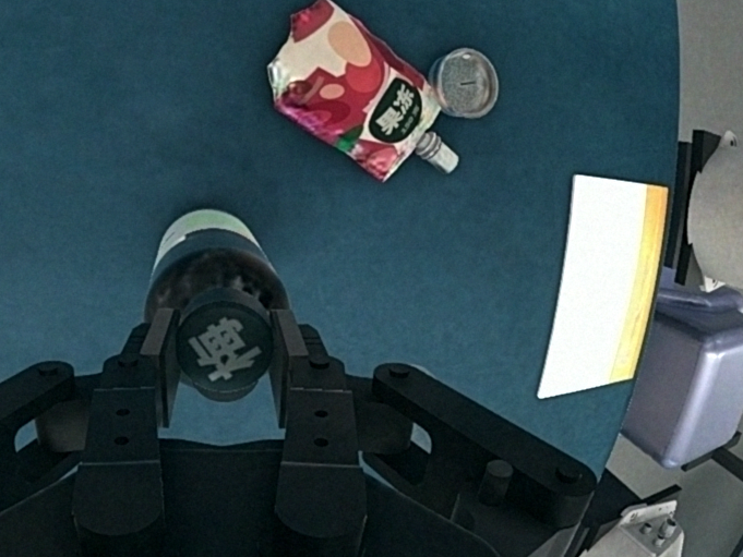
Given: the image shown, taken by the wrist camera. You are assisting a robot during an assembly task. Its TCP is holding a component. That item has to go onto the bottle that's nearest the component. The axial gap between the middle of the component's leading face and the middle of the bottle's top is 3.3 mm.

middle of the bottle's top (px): [225, 372]
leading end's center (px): [224, 330]
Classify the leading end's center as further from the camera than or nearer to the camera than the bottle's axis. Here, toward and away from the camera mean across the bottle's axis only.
nearer
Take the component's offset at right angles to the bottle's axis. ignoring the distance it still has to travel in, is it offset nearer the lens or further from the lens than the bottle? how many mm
nearer the lens, 16.4 mm
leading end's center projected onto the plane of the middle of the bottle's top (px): [224, 327]
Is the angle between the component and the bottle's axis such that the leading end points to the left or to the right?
right
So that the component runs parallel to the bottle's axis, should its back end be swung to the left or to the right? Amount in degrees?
5° right
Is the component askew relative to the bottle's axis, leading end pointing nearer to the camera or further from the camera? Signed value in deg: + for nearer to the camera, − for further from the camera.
0
